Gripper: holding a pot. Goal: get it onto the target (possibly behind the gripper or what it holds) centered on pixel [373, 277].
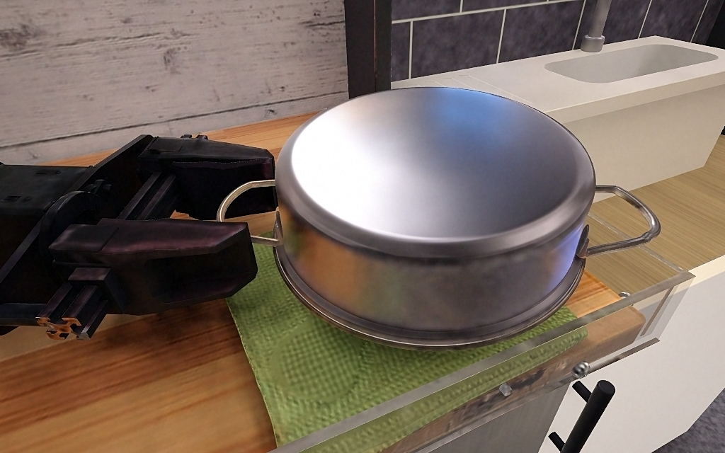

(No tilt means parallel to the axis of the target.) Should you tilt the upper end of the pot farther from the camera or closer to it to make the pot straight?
farther
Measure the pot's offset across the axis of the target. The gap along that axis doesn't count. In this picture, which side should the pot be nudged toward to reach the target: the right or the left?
It should be nudged toward the left.
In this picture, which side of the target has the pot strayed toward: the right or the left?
It has strayed toward the right.
